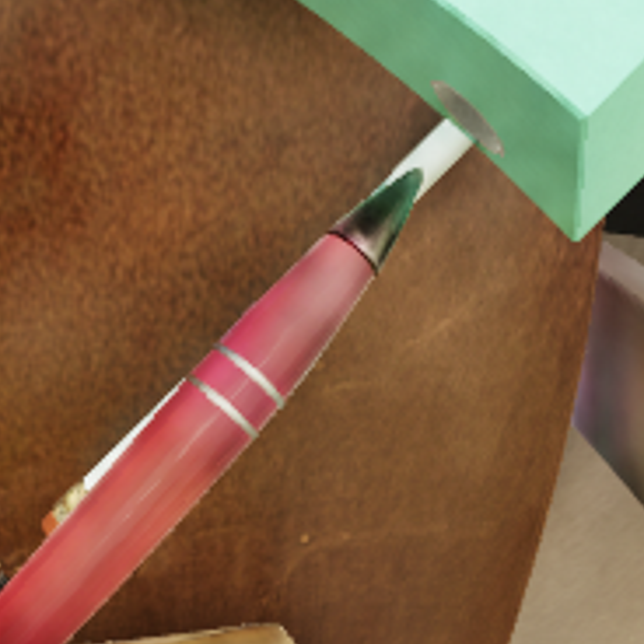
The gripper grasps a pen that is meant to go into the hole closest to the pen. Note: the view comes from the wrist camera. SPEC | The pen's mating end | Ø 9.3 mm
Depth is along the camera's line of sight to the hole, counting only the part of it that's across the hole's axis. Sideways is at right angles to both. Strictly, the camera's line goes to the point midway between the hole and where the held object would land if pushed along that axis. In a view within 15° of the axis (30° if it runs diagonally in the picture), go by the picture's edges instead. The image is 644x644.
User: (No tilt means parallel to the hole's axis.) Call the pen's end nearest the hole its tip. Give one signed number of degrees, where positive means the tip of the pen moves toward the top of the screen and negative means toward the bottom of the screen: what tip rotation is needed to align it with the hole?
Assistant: -5
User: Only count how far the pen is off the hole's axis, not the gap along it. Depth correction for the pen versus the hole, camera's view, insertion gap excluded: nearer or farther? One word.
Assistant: farther
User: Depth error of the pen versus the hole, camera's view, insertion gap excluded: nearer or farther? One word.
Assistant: nearer
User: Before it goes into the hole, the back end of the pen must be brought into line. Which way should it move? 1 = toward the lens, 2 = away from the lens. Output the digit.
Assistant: 2
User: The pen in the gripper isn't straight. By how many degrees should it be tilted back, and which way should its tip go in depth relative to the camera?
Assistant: 18°, tip toward the camera
